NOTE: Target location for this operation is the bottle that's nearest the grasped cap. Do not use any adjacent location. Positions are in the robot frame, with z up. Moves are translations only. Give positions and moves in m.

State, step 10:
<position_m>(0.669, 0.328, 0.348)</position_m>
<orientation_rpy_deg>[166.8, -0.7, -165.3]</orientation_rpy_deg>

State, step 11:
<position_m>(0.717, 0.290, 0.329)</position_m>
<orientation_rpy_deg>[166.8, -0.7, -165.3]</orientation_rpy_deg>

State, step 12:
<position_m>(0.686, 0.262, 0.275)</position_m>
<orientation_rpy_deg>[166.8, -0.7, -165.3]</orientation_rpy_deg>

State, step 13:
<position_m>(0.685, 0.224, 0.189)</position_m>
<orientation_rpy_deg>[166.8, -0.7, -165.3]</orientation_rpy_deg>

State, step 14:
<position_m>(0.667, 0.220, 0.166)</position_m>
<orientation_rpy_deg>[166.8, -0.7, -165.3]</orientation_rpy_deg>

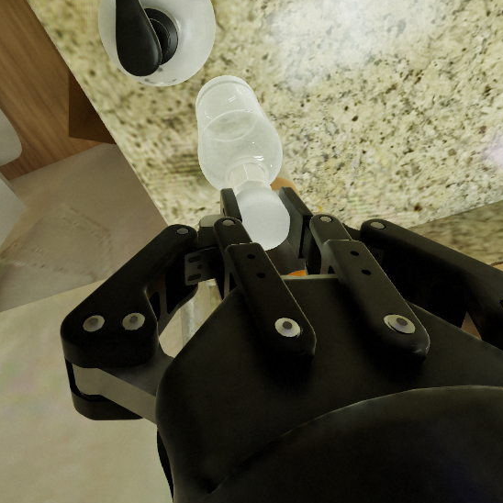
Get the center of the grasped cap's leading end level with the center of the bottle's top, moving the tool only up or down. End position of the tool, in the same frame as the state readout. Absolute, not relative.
(0.667, 0.220, 0.154)
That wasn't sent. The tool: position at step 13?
(0.685, 0.224, 0.189)
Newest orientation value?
[166.8, -0.7, -165.3]
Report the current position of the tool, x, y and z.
(0.667, 0.220, 0.166)
